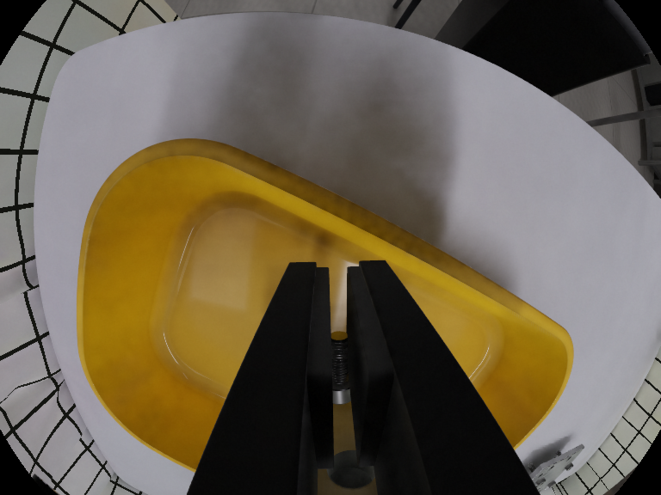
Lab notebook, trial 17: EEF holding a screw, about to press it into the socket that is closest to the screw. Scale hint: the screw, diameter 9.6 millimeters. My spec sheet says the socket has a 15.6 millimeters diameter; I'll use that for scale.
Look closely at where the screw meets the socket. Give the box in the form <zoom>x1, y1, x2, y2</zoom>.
<zoom>220, 275, 440, 495</zoom>
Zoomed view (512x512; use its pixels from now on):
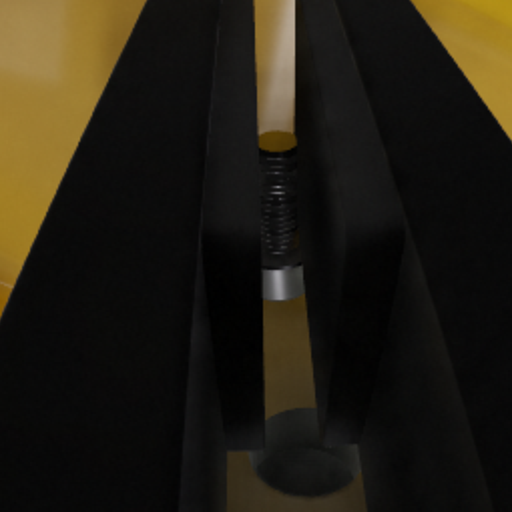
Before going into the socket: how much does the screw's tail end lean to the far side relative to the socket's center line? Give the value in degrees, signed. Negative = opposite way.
0.2
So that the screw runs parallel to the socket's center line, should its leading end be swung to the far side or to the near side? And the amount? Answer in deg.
Far side, 0.2°
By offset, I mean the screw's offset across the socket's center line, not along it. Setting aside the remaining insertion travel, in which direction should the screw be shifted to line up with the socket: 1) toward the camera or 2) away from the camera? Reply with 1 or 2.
1
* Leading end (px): (277, 278)
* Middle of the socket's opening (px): (307, 450)
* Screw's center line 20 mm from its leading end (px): (276, 147)
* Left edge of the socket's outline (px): (248, 446)
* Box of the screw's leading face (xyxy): [238, 254, 315, 303]
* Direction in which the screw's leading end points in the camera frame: [0.02, 0.98, 0.18]
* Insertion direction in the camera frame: [-0.01, 0.98, 0.19]
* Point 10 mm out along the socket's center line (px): (312, 413)
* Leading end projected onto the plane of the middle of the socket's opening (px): (273, 383)
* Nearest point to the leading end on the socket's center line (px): (319, 350)
